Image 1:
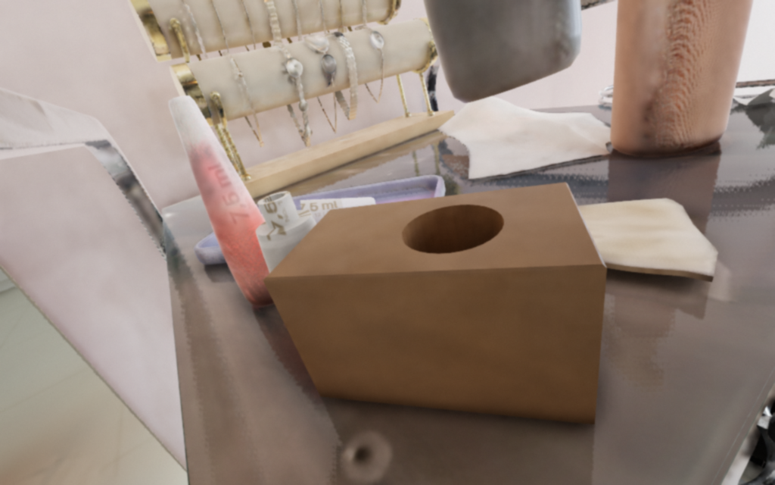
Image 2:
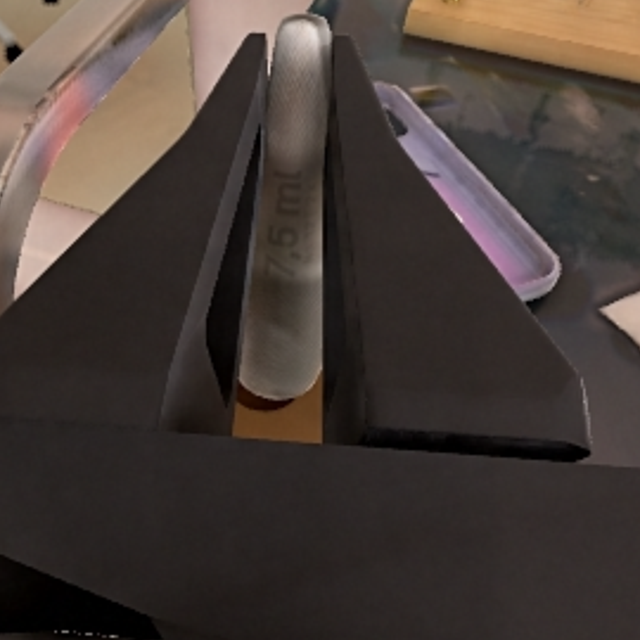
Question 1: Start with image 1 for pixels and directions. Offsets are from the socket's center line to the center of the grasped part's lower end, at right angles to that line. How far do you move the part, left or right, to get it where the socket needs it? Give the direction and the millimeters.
15.5 mm left

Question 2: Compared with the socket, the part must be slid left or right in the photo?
Left

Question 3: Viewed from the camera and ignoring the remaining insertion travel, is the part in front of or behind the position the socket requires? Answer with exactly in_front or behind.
in_front

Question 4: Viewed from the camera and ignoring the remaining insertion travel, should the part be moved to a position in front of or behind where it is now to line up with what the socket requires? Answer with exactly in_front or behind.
behind

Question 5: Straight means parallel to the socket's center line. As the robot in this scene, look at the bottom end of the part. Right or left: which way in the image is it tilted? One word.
right

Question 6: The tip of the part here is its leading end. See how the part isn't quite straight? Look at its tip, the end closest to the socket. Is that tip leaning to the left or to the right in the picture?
Right

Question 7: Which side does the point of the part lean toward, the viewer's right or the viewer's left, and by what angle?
The viewer's right, 7°

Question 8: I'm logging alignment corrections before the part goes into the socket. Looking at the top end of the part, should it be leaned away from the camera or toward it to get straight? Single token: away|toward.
toward

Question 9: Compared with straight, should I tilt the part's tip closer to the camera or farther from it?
Farther from the camera.
